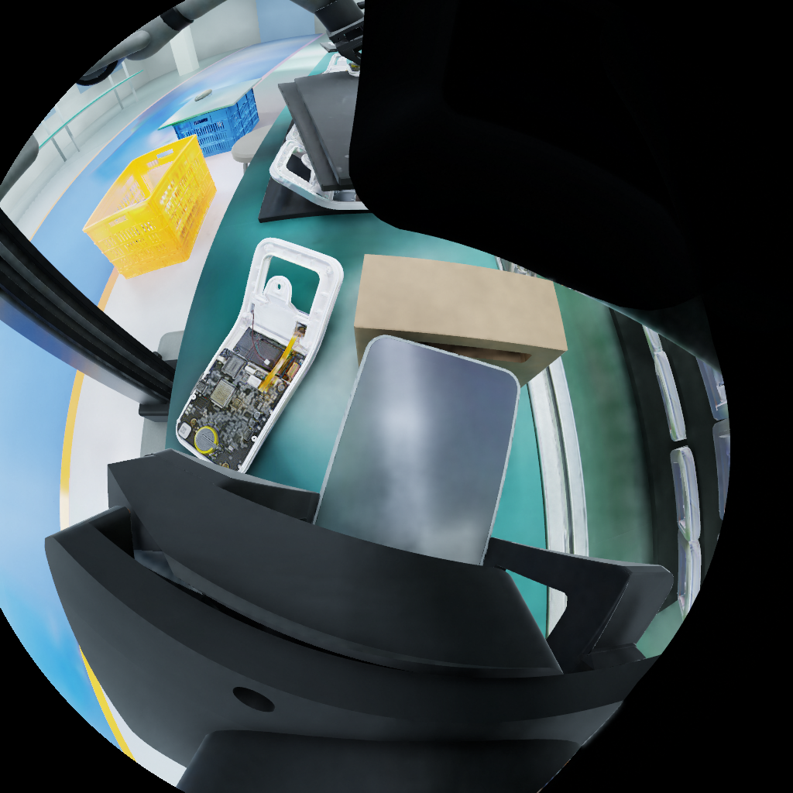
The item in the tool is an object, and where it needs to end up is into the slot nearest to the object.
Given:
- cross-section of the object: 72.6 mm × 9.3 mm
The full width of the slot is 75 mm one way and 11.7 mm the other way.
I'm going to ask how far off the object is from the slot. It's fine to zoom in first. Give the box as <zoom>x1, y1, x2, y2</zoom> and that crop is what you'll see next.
<zoom>280, 220, 670, 610</zoom>
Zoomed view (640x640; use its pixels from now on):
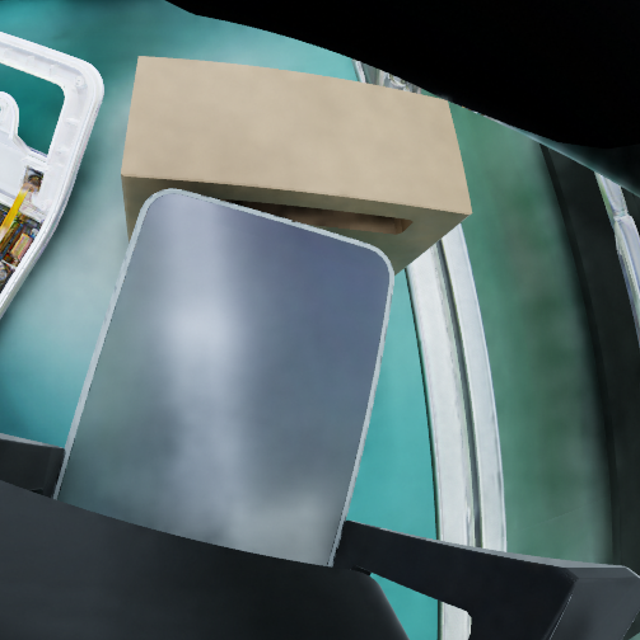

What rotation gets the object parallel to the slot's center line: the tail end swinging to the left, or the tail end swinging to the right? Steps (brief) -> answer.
Leading end at [275, 221]
50 mm back along its center line: [232, 396]
If it were straight, that would be at [273, 402]
The difference has a component of 41.7 px to the left
At about 3.94 px/mm, that's 41.7 / 3.94 = 10.6 mm
Its tail end leans asin(10.6 / 50) = 12° that way, so its leading end points to the right
Answer: right

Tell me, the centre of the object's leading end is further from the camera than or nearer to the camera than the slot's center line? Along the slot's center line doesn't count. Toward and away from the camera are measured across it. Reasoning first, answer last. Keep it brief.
Leading end at [275, 221], slot at [299, 215]
Gap along the axis ≈ 8.3 mm
Pushed straight in, it lands at [274, 195]
Its miss has a component of 20.0 px nearer to the camera
Scale that way ≈ 1.56 px/mm
Offset = 20.0 / 1.56 = 12.8 mm
Answer: nearer

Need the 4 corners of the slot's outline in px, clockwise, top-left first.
[178, 195], [415, 220], [399, 235], [177, 213]

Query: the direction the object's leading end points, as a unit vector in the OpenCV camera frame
[0.26, -0.92, 0.28]
